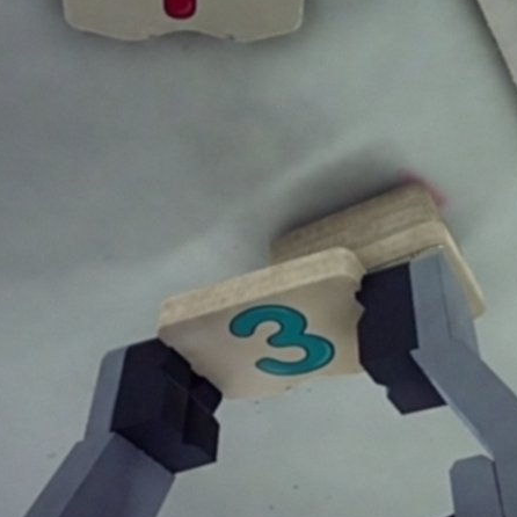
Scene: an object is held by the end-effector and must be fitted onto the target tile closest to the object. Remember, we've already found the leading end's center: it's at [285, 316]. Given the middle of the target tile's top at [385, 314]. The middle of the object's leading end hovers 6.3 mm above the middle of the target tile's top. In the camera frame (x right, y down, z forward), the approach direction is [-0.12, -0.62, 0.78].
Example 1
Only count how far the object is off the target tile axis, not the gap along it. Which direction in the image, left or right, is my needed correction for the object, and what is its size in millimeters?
Right, 18.5 mm

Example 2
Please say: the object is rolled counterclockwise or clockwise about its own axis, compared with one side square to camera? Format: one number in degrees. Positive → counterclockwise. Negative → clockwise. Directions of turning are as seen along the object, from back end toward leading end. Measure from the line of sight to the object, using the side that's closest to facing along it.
26

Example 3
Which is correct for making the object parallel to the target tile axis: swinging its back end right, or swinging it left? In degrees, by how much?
5° right

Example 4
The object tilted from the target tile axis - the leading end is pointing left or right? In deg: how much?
5° right

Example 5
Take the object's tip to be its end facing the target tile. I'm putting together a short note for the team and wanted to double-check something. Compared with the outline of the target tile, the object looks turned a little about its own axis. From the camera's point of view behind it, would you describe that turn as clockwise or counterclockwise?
Clockwise

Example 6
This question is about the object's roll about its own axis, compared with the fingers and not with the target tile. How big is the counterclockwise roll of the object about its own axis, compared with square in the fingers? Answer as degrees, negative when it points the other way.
-1

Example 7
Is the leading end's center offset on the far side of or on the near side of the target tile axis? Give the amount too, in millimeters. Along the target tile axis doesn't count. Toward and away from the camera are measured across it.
13.0 mm to the near side
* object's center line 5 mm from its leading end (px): [284, 341]
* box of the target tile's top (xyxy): [279, 248, 484, 367]
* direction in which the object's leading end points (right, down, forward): [-0.04, -0.64, 0.77]
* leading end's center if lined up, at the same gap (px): [391, 342]
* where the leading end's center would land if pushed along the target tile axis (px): [283, 287]
